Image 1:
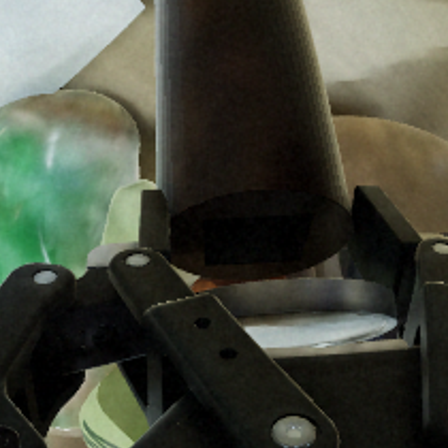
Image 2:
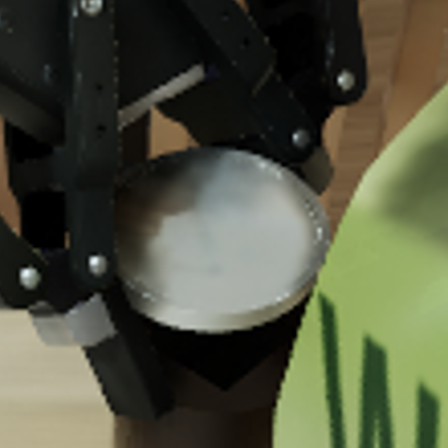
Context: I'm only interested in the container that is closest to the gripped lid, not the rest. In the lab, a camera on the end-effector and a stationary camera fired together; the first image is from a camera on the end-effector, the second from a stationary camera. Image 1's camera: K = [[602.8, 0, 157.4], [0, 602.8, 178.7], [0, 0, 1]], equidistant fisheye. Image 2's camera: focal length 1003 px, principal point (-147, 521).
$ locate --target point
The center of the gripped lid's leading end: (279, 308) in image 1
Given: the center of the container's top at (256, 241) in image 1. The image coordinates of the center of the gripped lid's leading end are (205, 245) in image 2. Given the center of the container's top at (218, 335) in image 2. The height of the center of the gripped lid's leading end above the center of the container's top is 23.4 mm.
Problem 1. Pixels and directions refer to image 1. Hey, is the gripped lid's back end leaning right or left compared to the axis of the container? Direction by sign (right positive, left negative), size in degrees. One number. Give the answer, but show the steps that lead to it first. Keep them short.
Leading end at (279, 308)
10 mm back along its center line: (281, 349)
If it were straight, that would be at (282, 347)
The difference has a component of 1.4 px left
At about 4.21 px/mm, that's 1.4 / 4.21 = 0.3 mm
Its back end leans asin(0.3 / 10) = 2° that way, so its leading end points right
Final answer: -2

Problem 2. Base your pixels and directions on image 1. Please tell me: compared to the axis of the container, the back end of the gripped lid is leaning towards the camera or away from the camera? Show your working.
If it were straight, the gripped lid would be seen about 70° from end-on
It's seen about 78° from end-on
Its back end leans 78 - 70 = 8° away from the camera, so its leading end points towards the camera
Final answer: Away

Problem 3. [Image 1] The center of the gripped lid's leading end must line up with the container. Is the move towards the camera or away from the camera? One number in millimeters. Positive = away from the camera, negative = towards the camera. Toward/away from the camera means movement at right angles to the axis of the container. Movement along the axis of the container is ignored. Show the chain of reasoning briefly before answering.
Image 1: leading end at (279, 308), container at (256, 241)
Image 2: leading end at (205, 245), container at (218, 335)
Let g be the gap along the axis, d the offset away from image 1's camera, and s the offset to the right in image 1
s ≈ 4.3 mm
In image 1 it looks 16.8 mm out along the axis: 0.9 g + 0.44 d - 0.01 s = 16.8
In image 2 it looks -6.3 mm across the axis (right is positive): 0.89 d + 0.46 s = -6.3
Solving: g = 23.3 mm, d = -9.3 mm
Final answer: 9.3
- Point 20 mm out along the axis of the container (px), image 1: (262, 310)
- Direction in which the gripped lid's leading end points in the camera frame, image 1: [0.00, -0.91, 0.42]
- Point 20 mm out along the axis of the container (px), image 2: (226, 279)
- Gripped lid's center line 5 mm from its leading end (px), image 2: (209, 231)
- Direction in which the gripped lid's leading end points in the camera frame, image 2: [0.12, 0.48, 0.87]
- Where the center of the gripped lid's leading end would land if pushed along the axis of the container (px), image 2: (197, 312)
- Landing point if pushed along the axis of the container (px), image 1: (270, 224)
